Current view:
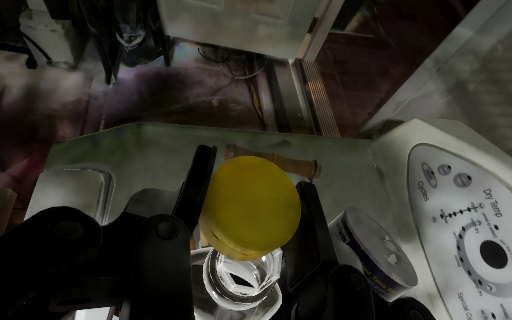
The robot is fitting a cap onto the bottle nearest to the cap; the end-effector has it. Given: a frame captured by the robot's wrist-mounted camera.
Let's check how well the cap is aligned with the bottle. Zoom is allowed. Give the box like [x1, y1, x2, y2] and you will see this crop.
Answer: [110, 100, 330, 320]
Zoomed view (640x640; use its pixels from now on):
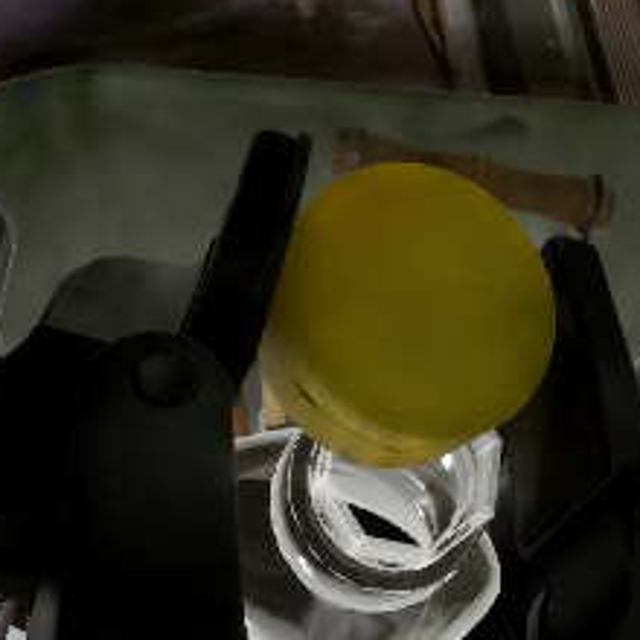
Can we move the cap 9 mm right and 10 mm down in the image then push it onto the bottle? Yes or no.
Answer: No. Swing the cap's back end 8° left, pivoting on its leading end. Then make that move, and slide it straight on.
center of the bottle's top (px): (413, 457)
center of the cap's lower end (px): (385, 332)
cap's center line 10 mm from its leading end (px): (411, 306)
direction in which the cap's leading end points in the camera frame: [-0.36, 0.48, 0.80]
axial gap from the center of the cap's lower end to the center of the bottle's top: 24 mm
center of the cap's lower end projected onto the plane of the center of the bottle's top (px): (355, 386)
